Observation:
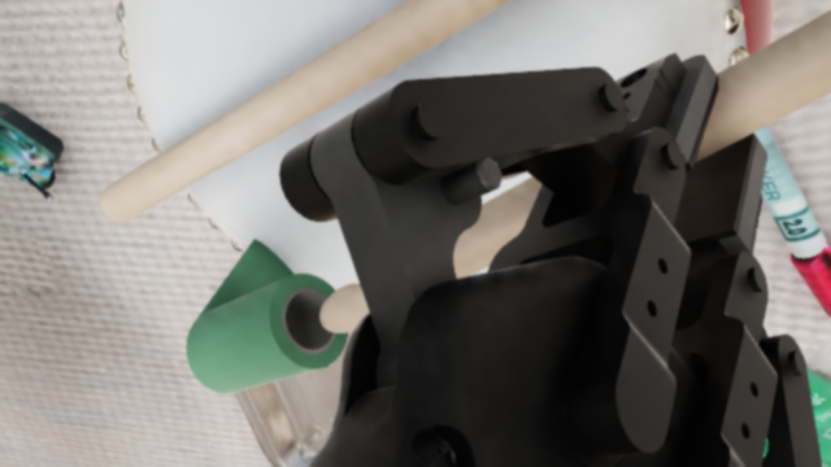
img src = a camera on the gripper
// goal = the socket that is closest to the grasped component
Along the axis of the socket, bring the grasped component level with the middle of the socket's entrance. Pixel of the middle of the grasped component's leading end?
(308, 327)
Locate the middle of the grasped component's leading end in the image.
(325, 321)
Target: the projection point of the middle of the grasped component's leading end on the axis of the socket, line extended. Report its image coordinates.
(327, 314)
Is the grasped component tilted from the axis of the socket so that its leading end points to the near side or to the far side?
Near side
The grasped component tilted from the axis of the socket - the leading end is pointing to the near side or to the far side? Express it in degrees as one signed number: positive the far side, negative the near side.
-13
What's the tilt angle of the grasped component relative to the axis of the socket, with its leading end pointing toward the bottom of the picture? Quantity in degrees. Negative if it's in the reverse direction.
7
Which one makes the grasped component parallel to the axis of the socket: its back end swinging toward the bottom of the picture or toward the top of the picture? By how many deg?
7° down
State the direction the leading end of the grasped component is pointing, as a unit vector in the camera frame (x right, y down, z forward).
[-0.75, 0.43, 0.50]
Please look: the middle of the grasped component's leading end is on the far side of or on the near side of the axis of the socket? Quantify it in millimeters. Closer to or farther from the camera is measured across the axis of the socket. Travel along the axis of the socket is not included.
1.7 mm to the near side
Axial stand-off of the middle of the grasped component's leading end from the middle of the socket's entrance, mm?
9.0 mm
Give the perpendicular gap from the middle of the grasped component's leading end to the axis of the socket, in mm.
2.5
